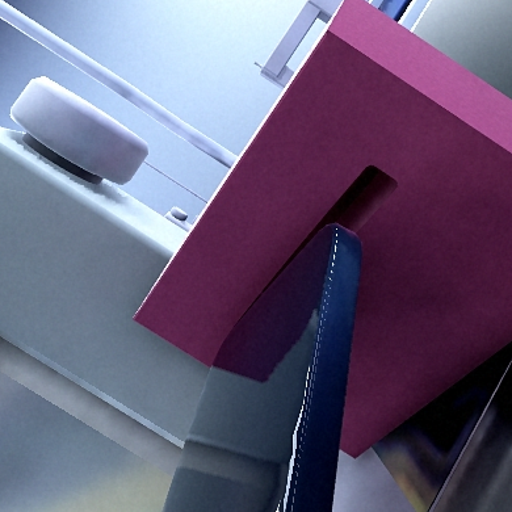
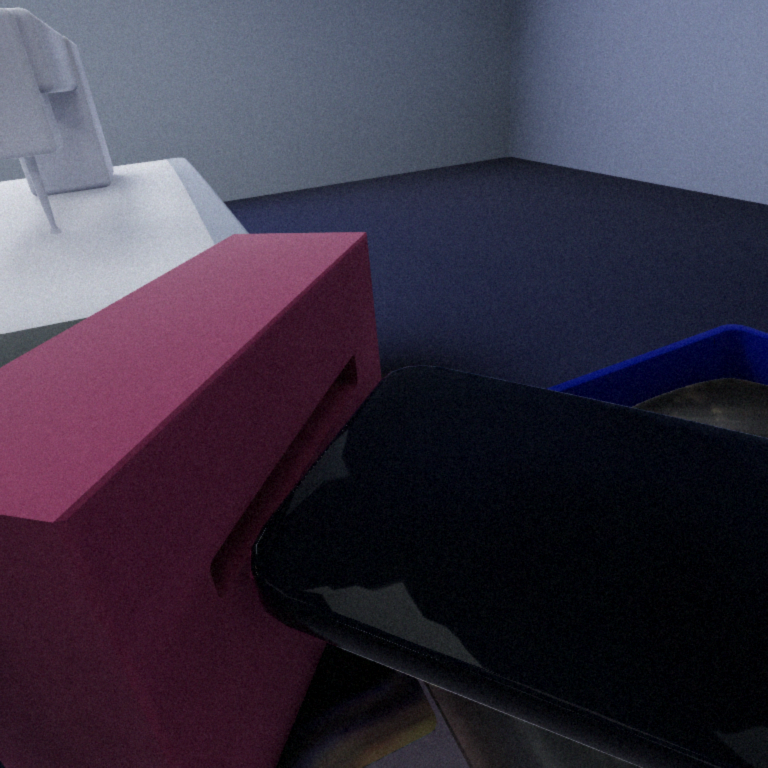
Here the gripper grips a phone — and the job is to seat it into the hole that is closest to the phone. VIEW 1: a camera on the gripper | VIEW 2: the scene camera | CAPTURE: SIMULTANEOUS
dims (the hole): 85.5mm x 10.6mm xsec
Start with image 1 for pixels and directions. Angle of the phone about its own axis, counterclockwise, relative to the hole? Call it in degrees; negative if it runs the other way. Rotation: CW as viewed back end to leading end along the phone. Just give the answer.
1.2

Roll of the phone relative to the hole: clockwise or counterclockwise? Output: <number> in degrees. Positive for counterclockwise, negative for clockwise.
1.2

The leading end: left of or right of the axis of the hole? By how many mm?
Left, 4.4 mm

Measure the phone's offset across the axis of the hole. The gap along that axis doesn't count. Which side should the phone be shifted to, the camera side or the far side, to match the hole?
The camera side, 3.3 mm.

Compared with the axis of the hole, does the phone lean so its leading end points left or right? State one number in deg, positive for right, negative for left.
-3.8

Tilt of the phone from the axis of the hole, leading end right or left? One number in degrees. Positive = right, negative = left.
-3.8

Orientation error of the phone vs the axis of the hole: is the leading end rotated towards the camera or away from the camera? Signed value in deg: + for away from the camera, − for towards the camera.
-9.0

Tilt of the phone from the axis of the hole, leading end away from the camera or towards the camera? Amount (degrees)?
Towards, 9.0°
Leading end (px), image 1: (281, 289)
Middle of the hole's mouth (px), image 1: (303, 266)
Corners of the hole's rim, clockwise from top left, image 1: (369, 162), (401, 183), (253, 346), (227, 330)
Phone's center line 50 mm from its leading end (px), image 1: (238, 463)
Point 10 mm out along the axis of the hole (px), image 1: (297, 287)
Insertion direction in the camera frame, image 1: [0.23, -0.44, 0.87]
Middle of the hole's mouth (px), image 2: (302, 448)
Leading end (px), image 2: (330, 452)
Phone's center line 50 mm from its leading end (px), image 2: (547, 514)
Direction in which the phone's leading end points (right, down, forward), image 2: [-0.92, -0.22, 0.32]
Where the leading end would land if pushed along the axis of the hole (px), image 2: (293, 448)
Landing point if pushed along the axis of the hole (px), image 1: (288, 269)

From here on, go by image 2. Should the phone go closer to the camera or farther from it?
Farther

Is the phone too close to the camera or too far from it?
Too close
